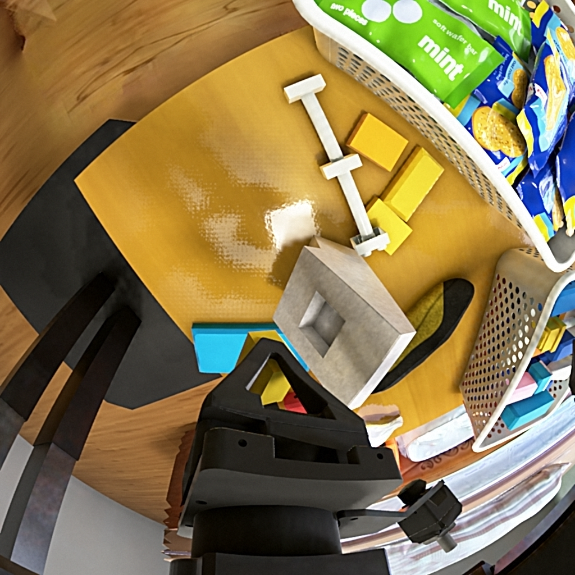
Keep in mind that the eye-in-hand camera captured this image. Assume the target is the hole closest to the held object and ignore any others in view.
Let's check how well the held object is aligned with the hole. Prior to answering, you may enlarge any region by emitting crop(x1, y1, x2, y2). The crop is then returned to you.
crop(190, 260, 410, 480)
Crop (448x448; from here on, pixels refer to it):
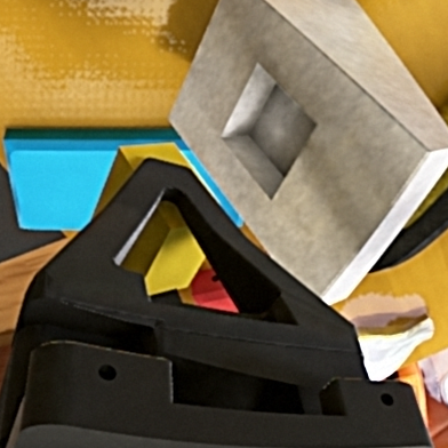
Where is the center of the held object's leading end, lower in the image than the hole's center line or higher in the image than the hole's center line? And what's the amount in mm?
lower, 24.3 mm
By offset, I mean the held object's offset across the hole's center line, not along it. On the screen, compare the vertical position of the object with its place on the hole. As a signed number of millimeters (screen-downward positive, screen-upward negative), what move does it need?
-24.3 mm
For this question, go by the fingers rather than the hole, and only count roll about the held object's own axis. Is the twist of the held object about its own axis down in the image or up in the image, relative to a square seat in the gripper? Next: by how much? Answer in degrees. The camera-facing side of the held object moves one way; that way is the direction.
down, 1 deg
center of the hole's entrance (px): [264, 131]
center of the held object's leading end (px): [192, 213]
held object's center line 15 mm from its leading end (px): [152, 220]
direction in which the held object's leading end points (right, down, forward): [0.79, 0.02, 0.61]
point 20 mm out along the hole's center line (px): [221, 134]
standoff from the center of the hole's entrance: 34.2 mm
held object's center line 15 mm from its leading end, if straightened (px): [152, 219]
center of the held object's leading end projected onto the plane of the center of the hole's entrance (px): [270, 200]
